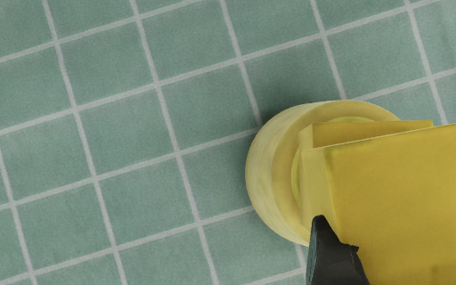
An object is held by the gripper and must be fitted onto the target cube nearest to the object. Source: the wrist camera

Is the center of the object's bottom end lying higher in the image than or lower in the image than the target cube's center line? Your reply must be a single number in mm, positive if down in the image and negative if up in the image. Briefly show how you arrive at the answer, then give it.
Leading end at (371, 199), target cube at (374, 180)
Gap along the axis ≈ 1.6 mm
Pushed straight on, it lands at (370, 198)
Its miss has a component of 19.2 px down in the image
Scale that way ≈ 3.49 px/mm
Offset = 19.2 / 3.49 = 5.5 mm
Answer: 5.5
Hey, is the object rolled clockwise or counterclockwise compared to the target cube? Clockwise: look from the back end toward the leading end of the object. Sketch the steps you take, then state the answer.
Across its leading end, its midline runs from (360, 139) to (383, 259)
Matched to the target cube, that would run from (370, 138) to (373, 260)
So it's rolled about 9° counterclockwise
Answer: counterclockwise
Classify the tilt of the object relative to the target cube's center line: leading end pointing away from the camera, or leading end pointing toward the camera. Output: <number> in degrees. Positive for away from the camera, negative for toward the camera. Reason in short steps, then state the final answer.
If it were straight, the object would be seen about 15° from end-on
It's seen about 17° from end-on
Its back end leans 17 - 15 = 2° away from the camera, so its leading end points toward the camera
Answer: -2
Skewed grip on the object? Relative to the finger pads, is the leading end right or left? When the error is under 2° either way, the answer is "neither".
neither
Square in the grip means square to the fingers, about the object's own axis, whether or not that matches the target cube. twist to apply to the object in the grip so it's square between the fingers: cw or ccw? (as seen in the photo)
cw
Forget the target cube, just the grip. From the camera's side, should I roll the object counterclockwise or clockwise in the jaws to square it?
clockwise
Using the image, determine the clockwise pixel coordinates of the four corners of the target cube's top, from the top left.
(311, 121), (434, 119), (439, 240), (314, 241)
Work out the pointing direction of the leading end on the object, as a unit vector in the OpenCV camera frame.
[0.01, 0.04, 1.00]
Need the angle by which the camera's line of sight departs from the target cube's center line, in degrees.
15°
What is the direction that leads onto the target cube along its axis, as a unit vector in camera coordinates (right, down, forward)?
[0.03, 0.06, 1.00]
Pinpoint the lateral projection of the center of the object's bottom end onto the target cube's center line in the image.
(376, 180)
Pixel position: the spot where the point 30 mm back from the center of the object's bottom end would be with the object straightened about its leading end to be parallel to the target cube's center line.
(408, 208)
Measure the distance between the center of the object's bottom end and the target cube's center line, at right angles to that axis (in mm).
5.5 mm
